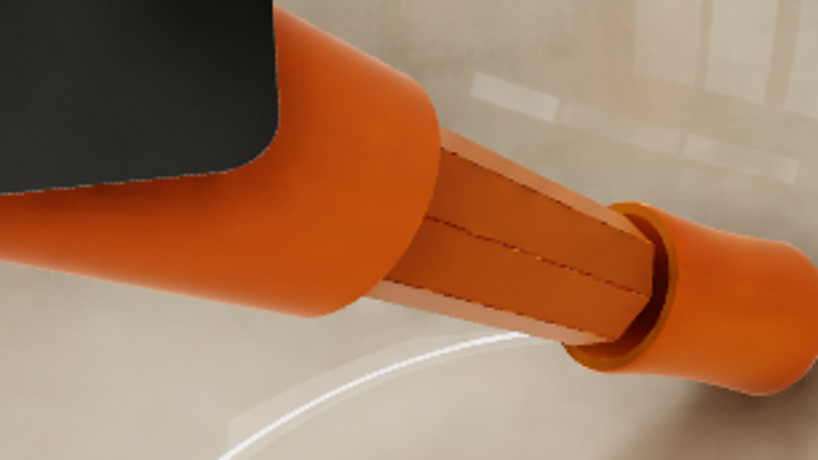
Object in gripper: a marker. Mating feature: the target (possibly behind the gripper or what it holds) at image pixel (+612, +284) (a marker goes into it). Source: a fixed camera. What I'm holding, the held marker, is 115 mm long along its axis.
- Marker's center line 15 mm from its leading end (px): x=478, y=237
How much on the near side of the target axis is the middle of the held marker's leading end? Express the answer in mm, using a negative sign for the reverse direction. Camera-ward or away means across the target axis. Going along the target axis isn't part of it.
0.0
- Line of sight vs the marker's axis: 42°
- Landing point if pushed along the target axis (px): x=612, y=282
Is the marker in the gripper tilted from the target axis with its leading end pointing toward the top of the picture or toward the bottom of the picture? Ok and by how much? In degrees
Down, 5°
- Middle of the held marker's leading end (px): x=598, y=279
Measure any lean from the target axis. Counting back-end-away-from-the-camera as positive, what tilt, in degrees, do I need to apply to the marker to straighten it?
6 degrees
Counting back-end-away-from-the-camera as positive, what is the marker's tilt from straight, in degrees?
-6 degrees
